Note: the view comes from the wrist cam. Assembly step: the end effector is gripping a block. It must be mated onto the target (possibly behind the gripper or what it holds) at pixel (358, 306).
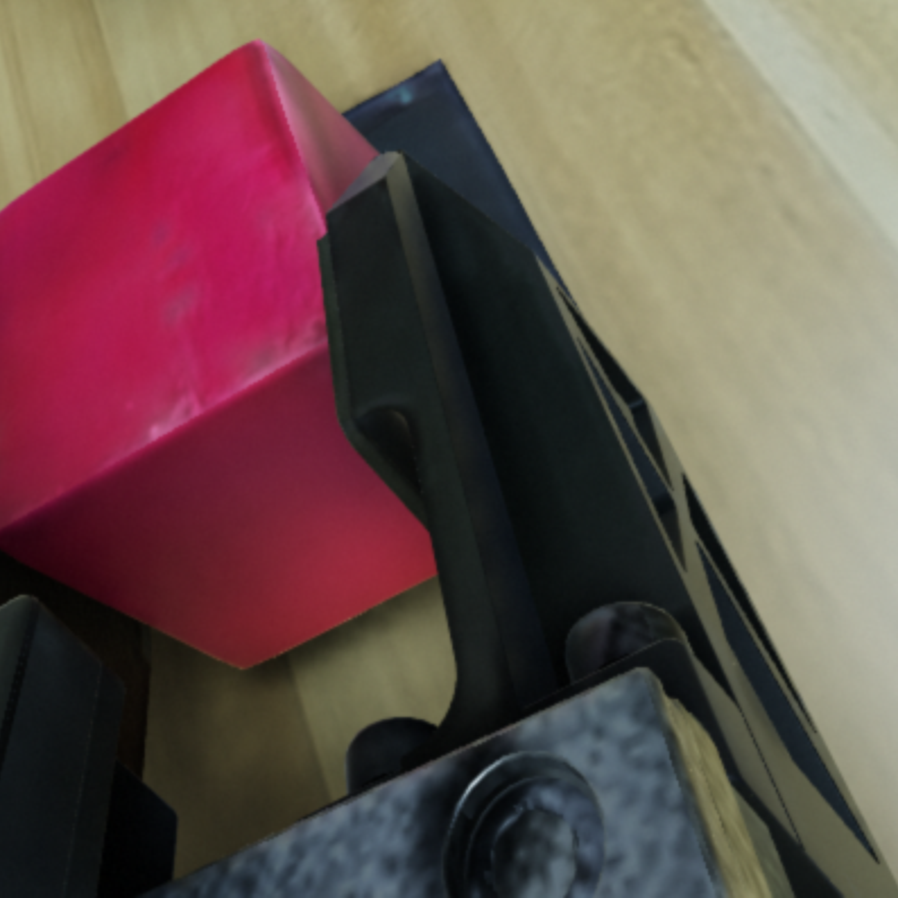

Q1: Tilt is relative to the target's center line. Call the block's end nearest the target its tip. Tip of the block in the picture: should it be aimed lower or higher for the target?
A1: higher

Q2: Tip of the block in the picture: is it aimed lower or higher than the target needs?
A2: lower

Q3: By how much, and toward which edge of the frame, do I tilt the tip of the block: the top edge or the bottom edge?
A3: 8° toward the top edge

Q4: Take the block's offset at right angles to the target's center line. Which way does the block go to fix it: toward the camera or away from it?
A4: Away from the camera, 10.6 mm.

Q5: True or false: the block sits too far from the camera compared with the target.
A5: False

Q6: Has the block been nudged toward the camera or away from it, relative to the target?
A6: Toward it

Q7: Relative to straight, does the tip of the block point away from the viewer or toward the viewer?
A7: toward

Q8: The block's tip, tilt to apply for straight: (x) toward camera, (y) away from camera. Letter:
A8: y

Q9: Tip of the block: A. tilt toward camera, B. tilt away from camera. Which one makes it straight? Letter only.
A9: B

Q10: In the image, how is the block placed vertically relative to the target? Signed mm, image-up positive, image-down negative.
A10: -13.0 mm

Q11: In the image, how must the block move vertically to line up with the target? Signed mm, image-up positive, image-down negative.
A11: +13.0 mm

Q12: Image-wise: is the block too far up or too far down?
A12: Too far down
